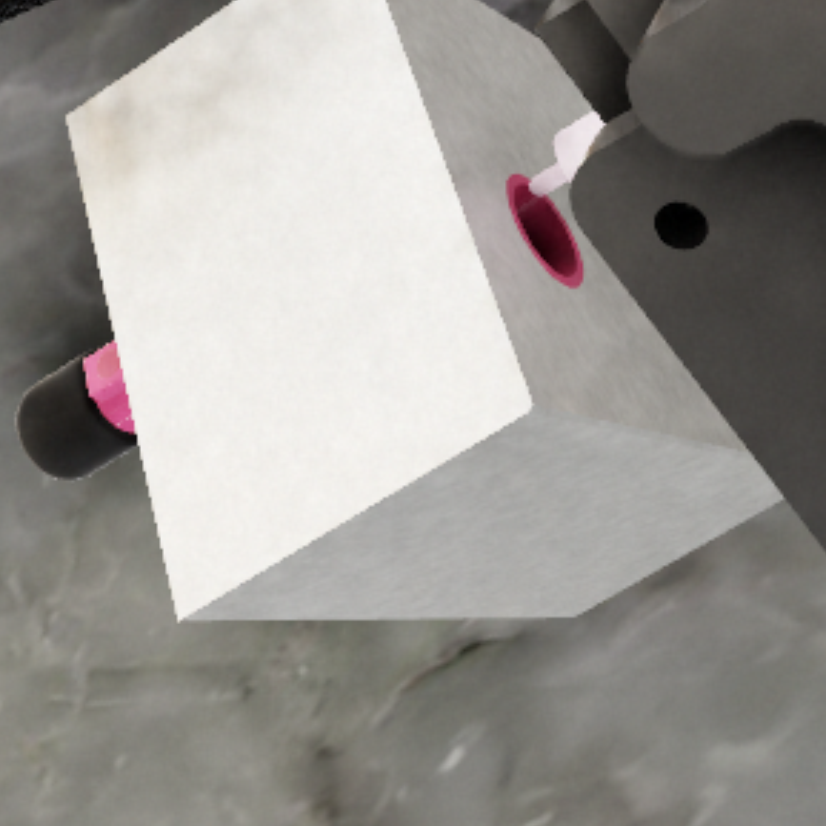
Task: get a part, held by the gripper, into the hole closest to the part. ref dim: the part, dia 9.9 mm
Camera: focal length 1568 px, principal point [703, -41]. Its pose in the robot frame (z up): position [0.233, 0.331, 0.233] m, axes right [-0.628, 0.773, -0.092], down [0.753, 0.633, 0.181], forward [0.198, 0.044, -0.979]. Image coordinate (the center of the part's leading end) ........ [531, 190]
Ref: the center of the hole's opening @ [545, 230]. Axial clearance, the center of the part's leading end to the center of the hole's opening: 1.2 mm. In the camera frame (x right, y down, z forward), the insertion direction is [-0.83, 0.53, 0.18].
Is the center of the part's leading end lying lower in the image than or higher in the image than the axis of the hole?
higher
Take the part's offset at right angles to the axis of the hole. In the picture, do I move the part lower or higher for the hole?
Move it lower in the picture.
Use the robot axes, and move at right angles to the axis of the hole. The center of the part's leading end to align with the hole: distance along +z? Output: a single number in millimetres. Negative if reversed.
0
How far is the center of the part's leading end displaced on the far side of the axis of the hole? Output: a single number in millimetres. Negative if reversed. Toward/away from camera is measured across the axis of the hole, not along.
-1
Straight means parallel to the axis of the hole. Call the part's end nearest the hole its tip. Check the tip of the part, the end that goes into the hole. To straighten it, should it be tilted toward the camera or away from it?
Toward the camera
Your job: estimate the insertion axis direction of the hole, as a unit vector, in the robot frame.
[0.96, -0.29, 0.00]
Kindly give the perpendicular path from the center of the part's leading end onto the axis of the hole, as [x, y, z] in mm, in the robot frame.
[1.3, 4.3, 0.3]
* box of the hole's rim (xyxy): [513, 183, 576, 277]
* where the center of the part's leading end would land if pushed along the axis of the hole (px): [523, 196]
